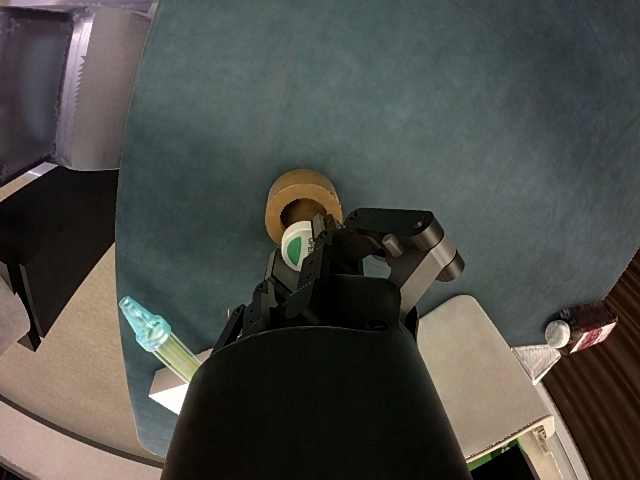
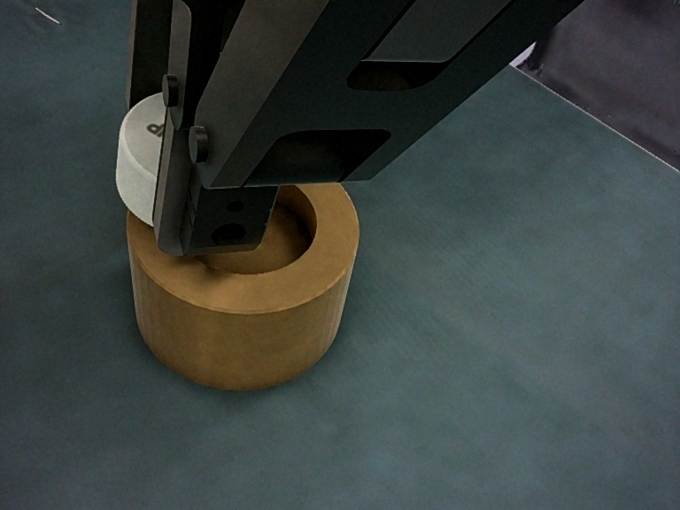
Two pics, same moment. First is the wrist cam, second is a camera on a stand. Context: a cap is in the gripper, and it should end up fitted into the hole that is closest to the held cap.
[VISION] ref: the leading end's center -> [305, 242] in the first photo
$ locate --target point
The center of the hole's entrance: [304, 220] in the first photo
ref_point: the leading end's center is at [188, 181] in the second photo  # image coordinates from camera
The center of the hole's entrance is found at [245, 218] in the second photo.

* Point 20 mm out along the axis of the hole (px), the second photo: [249, 151]

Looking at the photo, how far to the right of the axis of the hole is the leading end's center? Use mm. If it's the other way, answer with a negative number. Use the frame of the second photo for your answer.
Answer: -13

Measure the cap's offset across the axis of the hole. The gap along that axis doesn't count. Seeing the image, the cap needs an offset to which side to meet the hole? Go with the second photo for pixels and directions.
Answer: The right

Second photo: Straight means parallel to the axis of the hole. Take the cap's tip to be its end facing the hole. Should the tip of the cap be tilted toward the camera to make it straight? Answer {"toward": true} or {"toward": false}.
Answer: {"toward": true}

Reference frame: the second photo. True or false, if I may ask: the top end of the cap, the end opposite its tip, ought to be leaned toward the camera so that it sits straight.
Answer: False

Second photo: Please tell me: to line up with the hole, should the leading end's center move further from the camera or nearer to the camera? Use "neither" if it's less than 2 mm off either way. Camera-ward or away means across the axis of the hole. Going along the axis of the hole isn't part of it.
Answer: Nearer

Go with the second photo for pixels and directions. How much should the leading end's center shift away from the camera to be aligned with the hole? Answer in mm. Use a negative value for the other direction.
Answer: -7
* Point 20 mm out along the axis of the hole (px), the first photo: [305, 235]
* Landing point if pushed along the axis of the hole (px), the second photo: [188, 195]
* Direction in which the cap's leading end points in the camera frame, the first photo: [-0.07, -0.39, 0.92]
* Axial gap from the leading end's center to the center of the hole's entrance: 4 mm
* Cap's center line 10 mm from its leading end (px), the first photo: [305, 248]
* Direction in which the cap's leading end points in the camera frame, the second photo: [-0.26, 0.59, 0.76]
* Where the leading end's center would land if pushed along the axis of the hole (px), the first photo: [304, 239]

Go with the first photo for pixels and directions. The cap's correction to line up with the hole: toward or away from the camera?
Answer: Toward

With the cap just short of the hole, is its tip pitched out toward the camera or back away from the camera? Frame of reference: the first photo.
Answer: Back away from the camera

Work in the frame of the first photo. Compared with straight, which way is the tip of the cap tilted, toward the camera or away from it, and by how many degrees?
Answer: Away from the camera, 7.6°
